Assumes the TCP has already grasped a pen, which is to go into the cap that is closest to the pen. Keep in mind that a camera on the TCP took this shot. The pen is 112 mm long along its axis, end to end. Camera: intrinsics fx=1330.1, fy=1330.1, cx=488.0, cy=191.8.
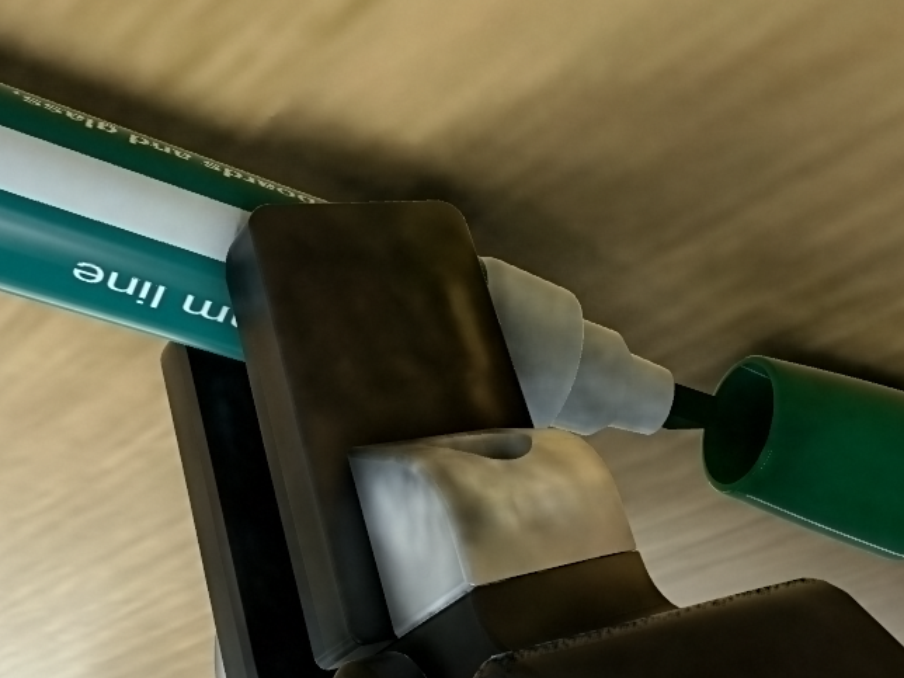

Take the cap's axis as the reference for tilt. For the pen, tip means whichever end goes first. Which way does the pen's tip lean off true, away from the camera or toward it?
Away
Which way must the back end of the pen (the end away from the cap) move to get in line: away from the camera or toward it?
Away from the camera
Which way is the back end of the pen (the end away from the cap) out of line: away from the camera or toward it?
Toward it
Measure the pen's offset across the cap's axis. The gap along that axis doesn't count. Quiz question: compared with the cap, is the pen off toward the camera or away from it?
Toward it
